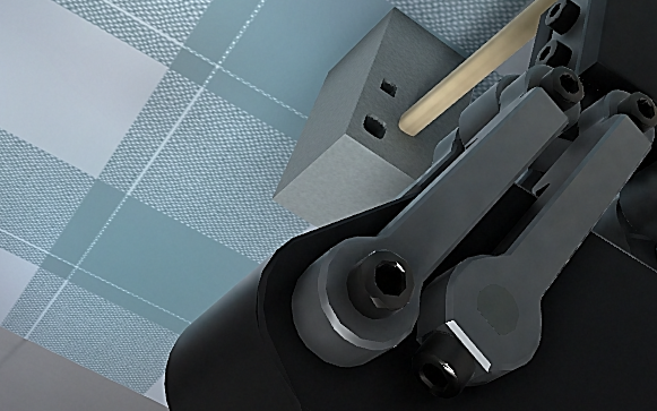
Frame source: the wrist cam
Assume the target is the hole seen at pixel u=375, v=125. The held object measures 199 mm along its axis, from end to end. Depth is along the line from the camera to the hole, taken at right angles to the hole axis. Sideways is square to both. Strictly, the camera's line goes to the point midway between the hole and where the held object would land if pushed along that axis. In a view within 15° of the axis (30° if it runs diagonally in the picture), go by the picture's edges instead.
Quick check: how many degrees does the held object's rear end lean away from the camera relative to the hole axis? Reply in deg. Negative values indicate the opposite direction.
-7

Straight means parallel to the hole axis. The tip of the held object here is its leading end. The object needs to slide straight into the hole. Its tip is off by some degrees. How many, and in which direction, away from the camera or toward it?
7 degrees, away from the camera.

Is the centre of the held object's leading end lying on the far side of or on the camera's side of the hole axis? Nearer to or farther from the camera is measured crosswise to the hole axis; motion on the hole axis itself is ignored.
far side
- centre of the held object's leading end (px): (407, 125)
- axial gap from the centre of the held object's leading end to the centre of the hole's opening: 1 mm
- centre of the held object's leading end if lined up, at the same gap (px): (378, 123)
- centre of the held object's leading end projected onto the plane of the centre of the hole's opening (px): (404, 128)
